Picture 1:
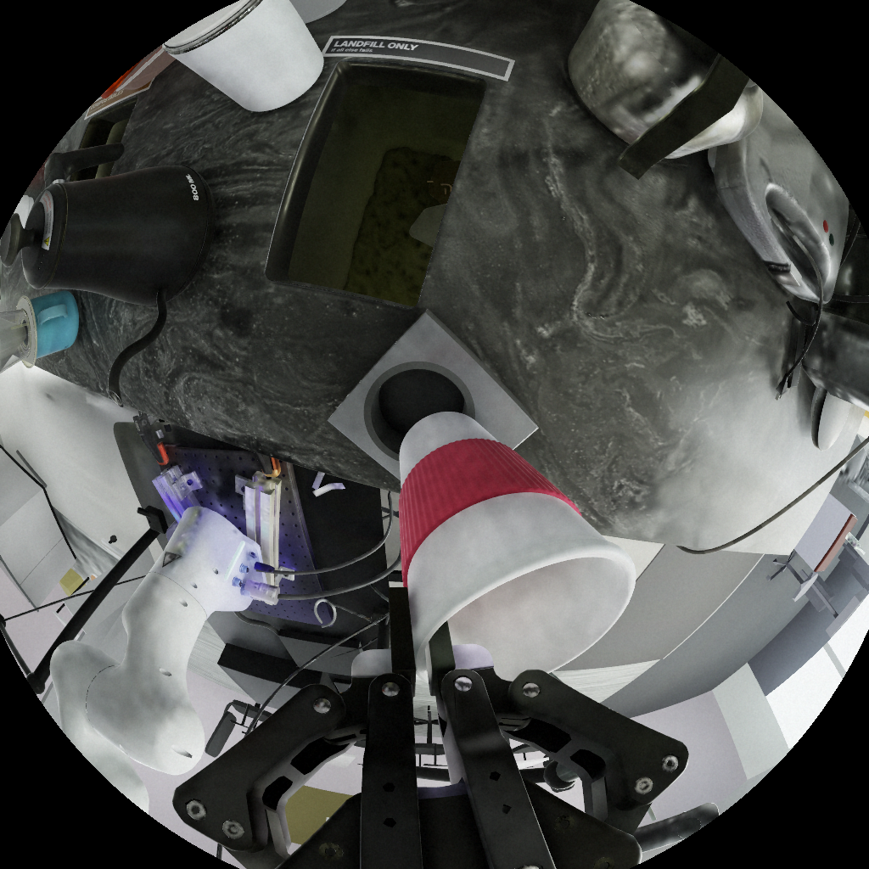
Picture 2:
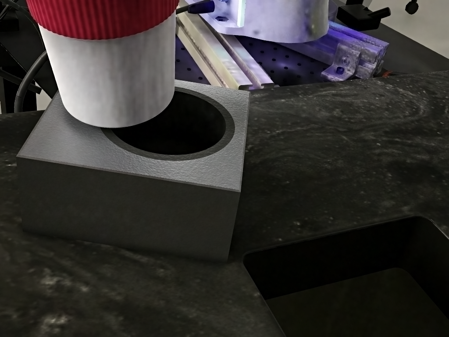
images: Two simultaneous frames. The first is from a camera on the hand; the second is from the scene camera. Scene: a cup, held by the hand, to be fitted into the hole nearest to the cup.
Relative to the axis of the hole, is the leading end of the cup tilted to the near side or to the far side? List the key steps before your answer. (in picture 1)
Leading end at [444, 454]
50 mm back along its center line: [461, 488]
If it were straight, that would be at [446, 492]
The difference has a component of 3.5 px to the near side
At about 1.33 px/mm, that's 3.5 / 1.33 = 2.6 mm
Its back end leans asin(2.6 / 50) = 3° that way, so its leading end points to the far side
Answer: far side
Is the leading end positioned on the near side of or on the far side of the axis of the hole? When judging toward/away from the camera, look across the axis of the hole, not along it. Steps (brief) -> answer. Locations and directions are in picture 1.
Picture 1: leading end at [444, 454], hole at [418, 416]
Picture 2: leading end at [118, 91], hole at [167, 119]
Let g be the gap along the axis, d the offset away from picture 1's camera, and s the offset to the right in picture 1
s ≈ 20.4 mm
In picture 1 it looks 25.1 mm out along the axis: 0.37 g + 0.92 d - 0.1 s = 25.1
In picture 2 it looks 14.1 mm out along the axis: 0.84 g + 0.44 d - 0.31 s = 14.1
Solving: g = 11.2 mm, d = 25.0 mm
Answer: far side
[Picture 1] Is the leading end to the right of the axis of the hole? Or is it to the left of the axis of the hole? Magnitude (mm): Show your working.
Leading end at [444, 454], hole at [418, 416]
Gap along the axis ≈ 11.3 mm
Pushed straight in, it lands at [444, 447]
Its miss has a component of 26.8 px right
Scale that way ≈ 1.31 px/mm
Offset = 26.8 / 1.31 = 20.5 mm
Answer: 20.5 mm right
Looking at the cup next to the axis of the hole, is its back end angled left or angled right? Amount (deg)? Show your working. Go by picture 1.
Leading end at [444, 454]
50 mm back along its center line: [461, 488]
If it were straight, that would be at [446, 492]
The difference has a component of 15.3 px right
At about 1.62 px/mm, that's 15.3 / 1.62 = 9.4 mm
Its back end leans asin(9.4 / 50) = 11° that way, so its leading end points left
Answer: 11° right
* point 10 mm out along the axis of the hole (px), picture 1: [418, 421]
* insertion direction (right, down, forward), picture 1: [0.01, -0.42, 0.91]
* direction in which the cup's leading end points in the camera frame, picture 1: [-0.18, -0.37, 0.91]
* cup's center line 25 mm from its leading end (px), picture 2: [114, 58]
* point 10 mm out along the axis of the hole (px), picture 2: [168, 106]
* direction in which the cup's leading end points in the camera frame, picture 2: [-0.01, 0.70, 0.72]
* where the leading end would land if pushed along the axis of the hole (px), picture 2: [118, 107]
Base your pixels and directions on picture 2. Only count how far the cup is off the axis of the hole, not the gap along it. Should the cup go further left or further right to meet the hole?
right
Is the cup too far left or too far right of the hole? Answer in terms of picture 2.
left
